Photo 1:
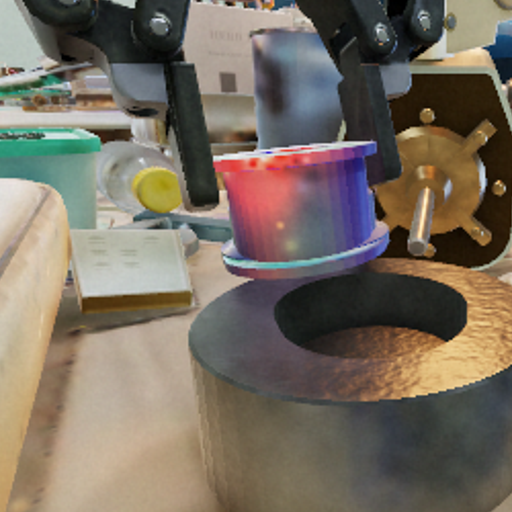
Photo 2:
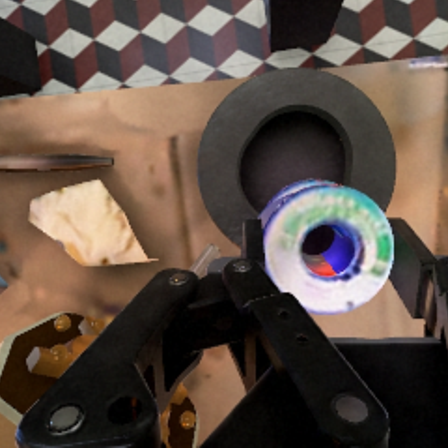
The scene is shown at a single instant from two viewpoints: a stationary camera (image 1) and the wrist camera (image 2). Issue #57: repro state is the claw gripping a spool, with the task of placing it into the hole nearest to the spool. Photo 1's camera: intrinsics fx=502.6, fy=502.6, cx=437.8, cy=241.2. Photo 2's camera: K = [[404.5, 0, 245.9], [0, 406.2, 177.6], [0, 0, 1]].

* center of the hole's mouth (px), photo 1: [374, 307]
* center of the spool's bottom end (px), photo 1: [309, 251]
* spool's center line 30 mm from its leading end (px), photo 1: [294, 160]
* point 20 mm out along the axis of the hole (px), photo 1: [373, 239]
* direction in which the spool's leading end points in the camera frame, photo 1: [0.09, 0.96, 0.25]
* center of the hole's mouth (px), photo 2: [295, 166]
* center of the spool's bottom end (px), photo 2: [309, 242]
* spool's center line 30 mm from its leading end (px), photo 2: [322, 261]
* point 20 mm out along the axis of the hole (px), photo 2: [297, 165]
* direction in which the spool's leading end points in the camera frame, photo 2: [-0.02, -0.08, 1.00]
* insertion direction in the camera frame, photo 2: [0.07, 0.00, 1.00]
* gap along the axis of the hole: 8 mm
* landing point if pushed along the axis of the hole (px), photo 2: [307, 240]
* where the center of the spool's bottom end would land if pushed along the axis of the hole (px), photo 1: [310, 275]

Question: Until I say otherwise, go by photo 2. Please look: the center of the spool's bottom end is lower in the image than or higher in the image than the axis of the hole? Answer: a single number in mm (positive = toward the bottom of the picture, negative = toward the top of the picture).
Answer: 35

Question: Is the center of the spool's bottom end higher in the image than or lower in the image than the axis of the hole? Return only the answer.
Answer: lower

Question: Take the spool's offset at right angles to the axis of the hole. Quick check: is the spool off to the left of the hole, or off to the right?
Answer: It's off to the right.

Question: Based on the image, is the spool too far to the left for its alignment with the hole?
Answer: No

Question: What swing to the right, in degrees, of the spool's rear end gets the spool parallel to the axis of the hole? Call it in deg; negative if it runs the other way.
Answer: -5

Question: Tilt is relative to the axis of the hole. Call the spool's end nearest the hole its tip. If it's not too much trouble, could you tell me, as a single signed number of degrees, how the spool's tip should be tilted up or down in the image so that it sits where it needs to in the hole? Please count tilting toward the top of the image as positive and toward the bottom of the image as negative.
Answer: -4°

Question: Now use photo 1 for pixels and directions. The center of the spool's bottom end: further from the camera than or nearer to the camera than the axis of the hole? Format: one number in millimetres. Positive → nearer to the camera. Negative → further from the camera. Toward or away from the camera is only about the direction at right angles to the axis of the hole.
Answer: -30

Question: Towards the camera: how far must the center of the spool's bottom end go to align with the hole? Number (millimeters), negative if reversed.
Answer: 30
